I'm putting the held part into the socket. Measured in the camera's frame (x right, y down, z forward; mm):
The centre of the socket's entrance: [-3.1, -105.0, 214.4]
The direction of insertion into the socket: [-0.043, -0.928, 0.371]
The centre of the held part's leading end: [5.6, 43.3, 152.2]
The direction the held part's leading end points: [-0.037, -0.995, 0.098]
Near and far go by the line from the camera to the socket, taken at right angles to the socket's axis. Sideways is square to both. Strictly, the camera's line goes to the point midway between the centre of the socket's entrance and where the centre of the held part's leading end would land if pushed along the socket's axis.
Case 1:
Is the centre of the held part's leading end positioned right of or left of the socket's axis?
Right
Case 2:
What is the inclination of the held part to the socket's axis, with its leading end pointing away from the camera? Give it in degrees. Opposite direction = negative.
-16
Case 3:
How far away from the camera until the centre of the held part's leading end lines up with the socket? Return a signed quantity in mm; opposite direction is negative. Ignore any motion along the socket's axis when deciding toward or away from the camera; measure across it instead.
3
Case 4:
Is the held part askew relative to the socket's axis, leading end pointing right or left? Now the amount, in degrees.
1° right
